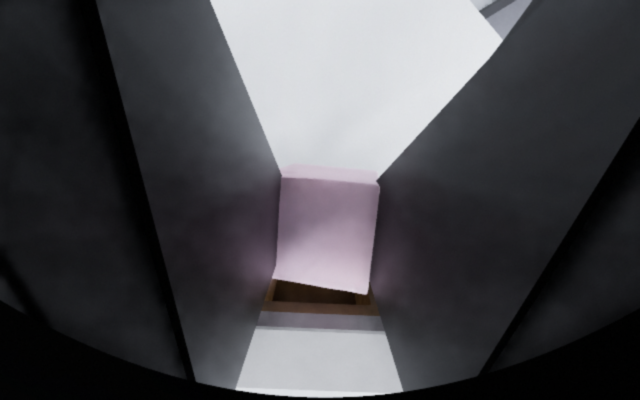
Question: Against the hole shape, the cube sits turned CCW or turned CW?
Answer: CW

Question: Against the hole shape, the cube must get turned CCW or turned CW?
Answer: CCW

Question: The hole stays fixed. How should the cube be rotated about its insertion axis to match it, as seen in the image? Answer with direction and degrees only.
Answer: counterclockwise 11 degrees

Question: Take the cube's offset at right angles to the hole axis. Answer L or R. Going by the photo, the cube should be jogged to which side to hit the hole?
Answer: L

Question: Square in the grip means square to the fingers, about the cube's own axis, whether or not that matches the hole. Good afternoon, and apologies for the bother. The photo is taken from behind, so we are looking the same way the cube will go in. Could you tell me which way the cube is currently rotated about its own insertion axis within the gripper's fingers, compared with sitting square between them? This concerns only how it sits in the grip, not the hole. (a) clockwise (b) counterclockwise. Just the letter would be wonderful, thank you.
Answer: a

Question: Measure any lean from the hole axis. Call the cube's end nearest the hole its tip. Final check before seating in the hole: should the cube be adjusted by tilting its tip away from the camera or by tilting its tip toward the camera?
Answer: It should be adjusted by tilting its tip 9° away from the camera.

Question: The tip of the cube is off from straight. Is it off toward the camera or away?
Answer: toward

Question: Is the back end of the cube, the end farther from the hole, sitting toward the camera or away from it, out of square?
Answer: Away from it
